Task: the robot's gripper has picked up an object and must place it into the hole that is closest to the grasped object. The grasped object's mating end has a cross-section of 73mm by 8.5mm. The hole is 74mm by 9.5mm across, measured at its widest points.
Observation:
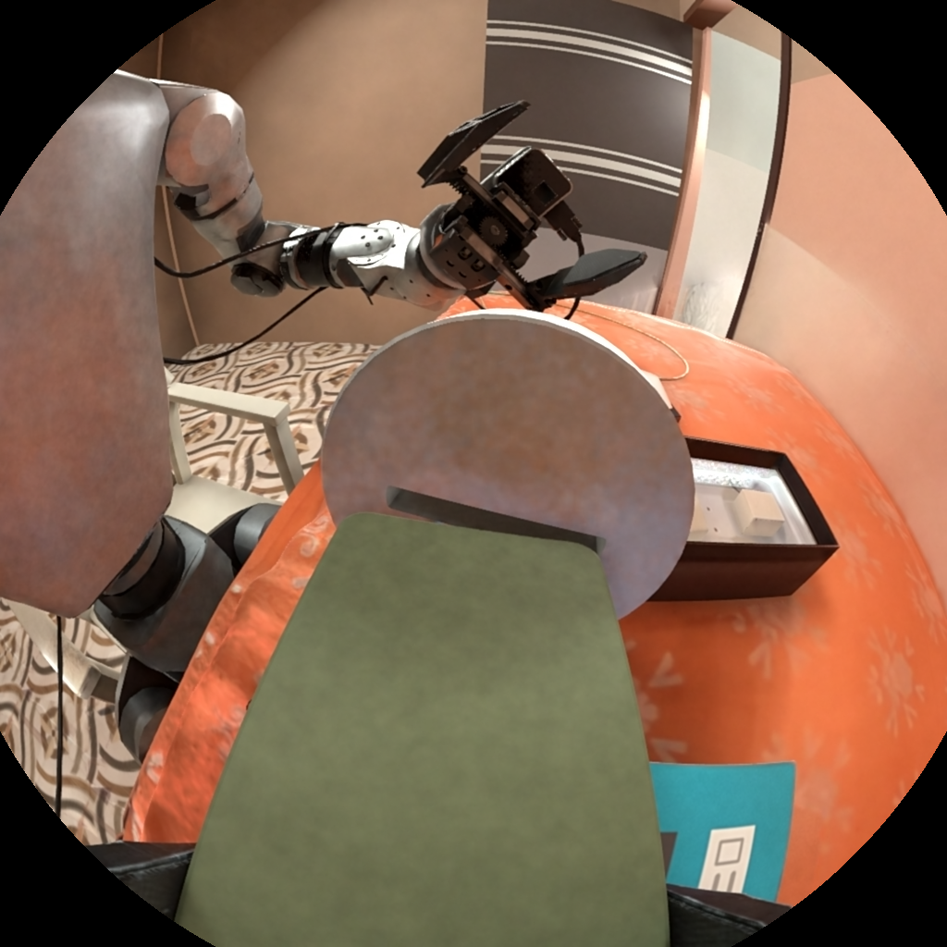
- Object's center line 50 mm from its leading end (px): (455, 702)
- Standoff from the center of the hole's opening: 0.014 m
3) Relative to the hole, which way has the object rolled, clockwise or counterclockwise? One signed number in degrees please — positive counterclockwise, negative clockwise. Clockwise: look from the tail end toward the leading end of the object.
-1
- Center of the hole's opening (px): (492, 523)
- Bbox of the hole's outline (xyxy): [386, 484, 608, 560]
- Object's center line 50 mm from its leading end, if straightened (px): (408, 693)
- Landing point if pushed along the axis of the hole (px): (483, 509)
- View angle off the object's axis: 40°
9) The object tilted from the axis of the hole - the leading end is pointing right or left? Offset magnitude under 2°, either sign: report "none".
Left
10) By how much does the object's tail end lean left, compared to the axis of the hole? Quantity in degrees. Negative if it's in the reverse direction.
-10
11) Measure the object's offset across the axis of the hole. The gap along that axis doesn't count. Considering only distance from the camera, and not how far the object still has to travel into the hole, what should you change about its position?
Move it farther from the camera
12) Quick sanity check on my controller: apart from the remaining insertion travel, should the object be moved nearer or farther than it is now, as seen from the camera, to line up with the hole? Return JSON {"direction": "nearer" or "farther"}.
{"direction": "farther"}
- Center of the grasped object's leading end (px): (471, 537)
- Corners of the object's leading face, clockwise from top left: (358, 507), (587, 541), (578, 561), (359, 529)
